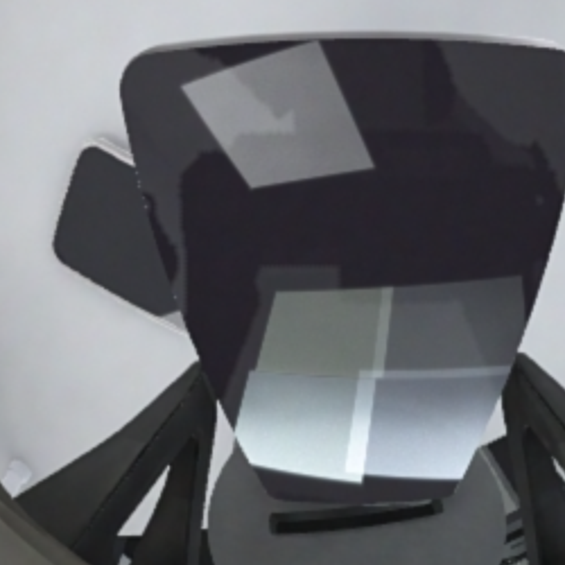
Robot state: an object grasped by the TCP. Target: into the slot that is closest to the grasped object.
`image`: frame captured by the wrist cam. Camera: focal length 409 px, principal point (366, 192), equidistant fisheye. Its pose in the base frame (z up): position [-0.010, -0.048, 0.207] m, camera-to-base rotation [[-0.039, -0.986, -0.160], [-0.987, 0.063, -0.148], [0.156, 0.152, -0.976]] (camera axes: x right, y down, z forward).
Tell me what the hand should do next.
Swing the object's rear end 3° down in the image, pivoting on its leading end. Twist it 8° counterclockwise, as seen from its rear end. Shift the object 0.2 cm left and 0.6 cm down in the image. Then push it straight in.
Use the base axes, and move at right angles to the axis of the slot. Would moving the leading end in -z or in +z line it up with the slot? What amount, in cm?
+z, 0.5 cm
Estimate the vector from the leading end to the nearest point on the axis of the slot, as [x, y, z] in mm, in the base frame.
[-2.2, 2.6, 5.2]
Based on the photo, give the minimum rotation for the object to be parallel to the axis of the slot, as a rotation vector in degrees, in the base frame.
[0, -3, -1]
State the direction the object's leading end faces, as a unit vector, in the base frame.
[-0.94, -0.02, -0.33]
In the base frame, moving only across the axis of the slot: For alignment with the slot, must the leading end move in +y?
Yes
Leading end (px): (361, 494)
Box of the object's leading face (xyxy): [277, 481, 446, 500]
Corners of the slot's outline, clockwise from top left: (268, 512), (439, 491), (444, 512), (270, 534)
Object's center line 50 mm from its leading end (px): (359, 445)
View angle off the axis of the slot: 13°
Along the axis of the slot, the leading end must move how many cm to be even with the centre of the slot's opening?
Hard to tell from nearly end-on: probably 1.5 to 3.6 cm. A side view would help.
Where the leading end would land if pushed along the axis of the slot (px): (360, 505)
